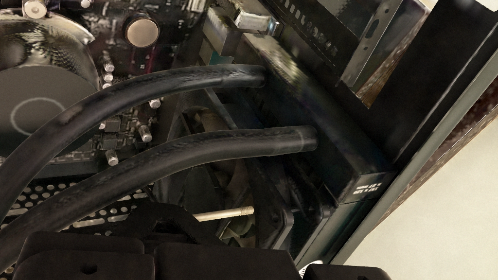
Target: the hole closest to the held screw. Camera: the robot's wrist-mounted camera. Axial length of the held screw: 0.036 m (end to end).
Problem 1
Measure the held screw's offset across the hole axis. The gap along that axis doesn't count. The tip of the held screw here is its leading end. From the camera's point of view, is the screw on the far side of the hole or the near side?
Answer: The far side

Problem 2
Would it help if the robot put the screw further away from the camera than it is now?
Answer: No

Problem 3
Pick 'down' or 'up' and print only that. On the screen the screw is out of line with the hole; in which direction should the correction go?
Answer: down

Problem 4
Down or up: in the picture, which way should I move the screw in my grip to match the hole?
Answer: down

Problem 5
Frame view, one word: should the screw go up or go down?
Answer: down
